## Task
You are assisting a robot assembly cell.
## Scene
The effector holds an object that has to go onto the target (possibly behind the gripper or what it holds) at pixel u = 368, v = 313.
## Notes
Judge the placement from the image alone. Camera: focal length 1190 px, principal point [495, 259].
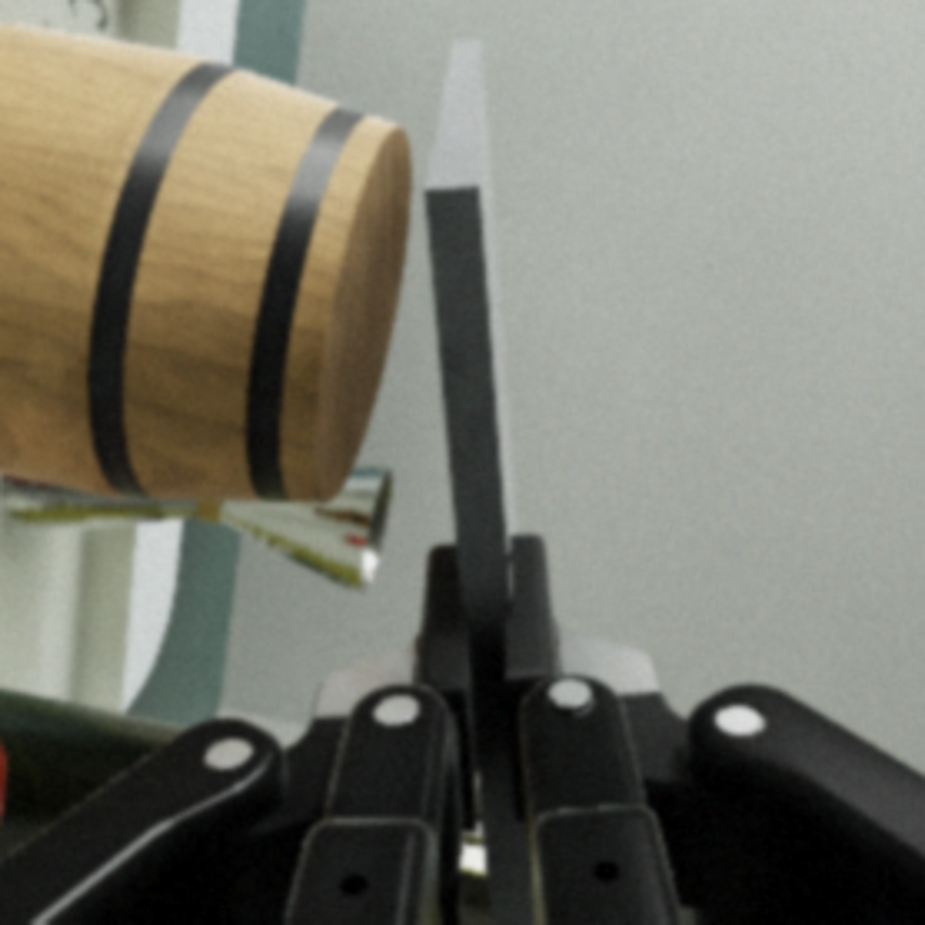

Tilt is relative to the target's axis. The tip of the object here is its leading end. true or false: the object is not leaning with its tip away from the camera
true
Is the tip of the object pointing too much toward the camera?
Yes
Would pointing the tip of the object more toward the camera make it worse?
Yes
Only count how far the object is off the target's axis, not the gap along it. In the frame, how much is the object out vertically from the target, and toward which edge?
23.9 mm, toward the bottom edge
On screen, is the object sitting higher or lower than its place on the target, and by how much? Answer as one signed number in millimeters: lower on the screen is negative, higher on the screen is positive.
-23.9 mm
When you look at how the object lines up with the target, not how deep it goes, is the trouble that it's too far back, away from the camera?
No
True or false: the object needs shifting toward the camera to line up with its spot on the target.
False
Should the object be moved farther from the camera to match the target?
Yes
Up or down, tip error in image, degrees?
Down 15°
